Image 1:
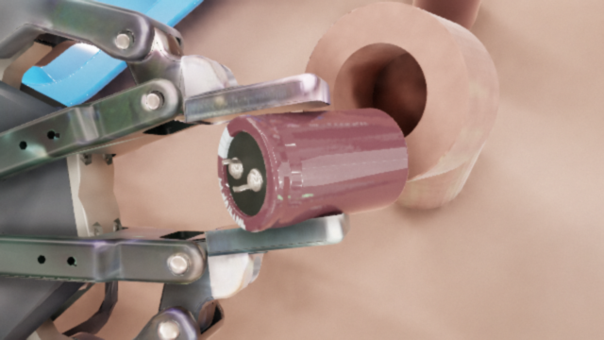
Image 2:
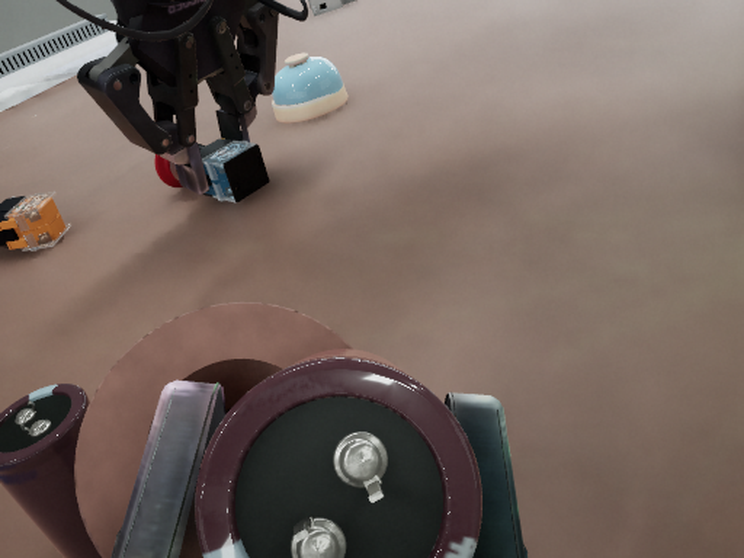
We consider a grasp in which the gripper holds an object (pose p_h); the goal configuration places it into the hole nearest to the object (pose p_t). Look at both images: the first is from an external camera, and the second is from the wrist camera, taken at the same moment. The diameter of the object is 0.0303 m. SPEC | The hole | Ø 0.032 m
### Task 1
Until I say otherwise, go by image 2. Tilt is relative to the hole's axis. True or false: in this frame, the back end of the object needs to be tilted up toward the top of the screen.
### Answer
True
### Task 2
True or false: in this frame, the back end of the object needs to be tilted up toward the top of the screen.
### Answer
True
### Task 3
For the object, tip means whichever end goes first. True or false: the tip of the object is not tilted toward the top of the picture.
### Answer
False
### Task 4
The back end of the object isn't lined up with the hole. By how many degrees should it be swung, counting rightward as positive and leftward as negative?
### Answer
+1.9°
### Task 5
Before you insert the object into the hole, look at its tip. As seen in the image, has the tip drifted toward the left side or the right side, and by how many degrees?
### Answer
The right side, 1.9 degrees
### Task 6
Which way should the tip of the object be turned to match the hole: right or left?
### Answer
Left
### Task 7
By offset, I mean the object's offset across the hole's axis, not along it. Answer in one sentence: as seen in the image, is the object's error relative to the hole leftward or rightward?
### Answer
Its error is rightward.
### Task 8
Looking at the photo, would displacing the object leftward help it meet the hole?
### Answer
Yes
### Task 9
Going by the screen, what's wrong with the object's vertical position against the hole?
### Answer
It's low
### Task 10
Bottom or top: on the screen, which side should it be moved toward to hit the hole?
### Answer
top
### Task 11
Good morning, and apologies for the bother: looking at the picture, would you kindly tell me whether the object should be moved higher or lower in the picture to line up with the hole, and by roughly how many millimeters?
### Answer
Higher, by 1 mm
